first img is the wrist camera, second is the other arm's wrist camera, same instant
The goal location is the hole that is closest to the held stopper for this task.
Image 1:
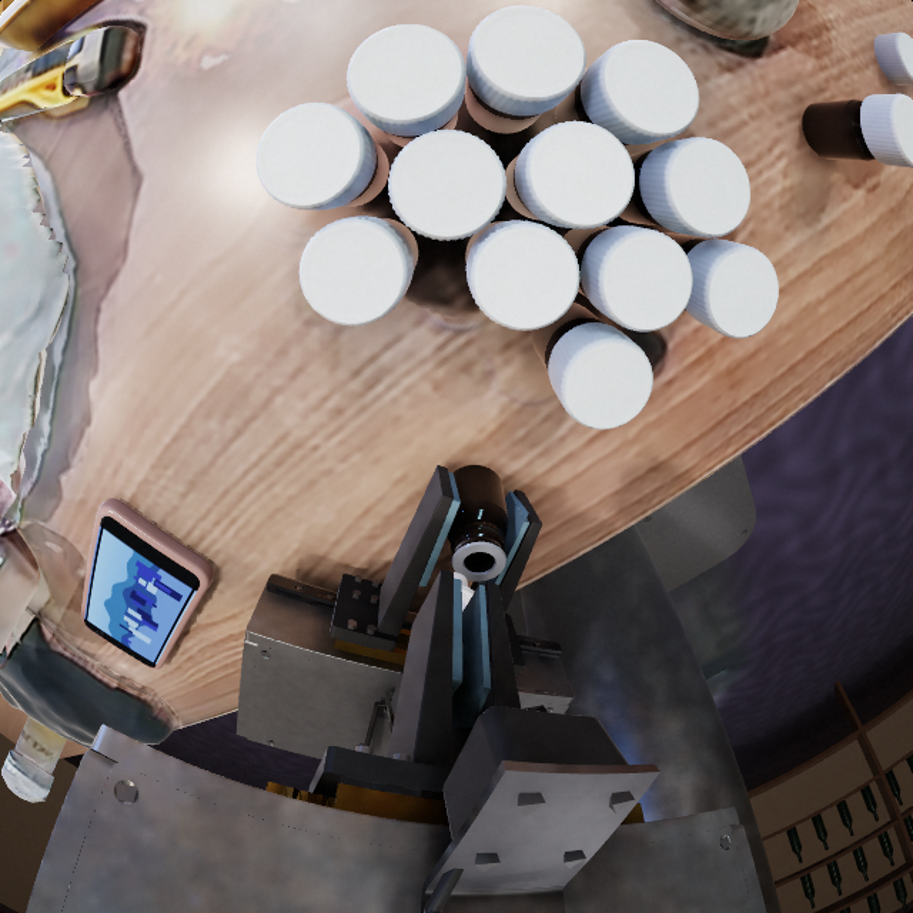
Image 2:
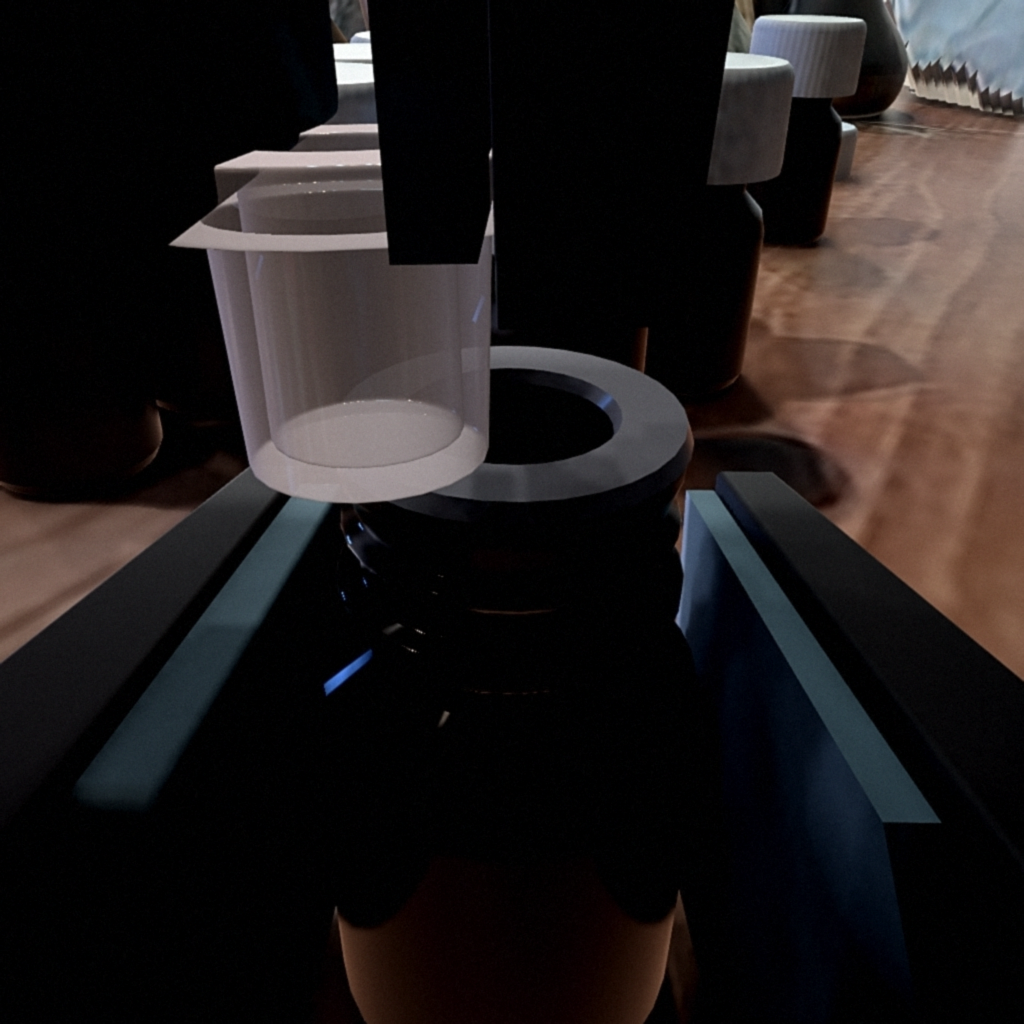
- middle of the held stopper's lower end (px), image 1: (453, 582)
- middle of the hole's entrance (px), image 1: (479, 563)
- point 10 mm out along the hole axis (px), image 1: (481, 584)
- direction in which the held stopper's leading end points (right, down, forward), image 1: [-0.02, -0.44, 0.90]
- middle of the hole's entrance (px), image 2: (512, 412)
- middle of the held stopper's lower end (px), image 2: (371, 453)
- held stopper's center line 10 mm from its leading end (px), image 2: (349, 208)
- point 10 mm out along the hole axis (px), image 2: (515, 219)
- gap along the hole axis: 0.003 m
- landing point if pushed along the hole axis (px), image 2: (375, 505)
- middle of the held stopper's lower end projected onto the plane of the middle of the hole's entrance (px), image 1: (453, 577)
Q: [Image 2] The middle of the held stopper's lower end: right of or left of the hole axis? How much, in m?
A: left, 0.007 m
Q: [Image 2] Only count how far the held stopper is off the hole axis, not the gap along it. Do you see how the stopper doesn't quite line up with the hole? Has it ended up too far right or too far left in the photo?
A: It's ended up too far left.
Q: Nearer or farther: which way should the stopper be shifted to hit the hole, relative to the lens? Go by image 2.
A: Farther
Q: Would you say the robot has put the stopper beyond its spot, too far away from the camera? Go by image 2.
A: No
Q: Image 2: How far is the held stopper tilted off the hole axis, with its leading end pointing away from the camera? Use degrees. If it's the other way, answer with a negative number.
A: -5
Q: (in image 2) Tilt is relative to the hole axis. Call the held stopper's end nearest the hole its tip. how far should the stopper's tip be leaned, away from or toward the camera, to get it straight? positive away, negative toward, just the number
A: +5°
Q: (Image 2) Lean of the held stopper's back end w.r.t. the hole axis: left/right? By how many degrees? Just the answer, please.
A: left, 1 degree
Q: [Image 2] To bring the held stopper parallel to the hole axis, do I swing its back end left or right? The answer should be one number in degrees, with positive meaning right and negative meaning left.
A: 1
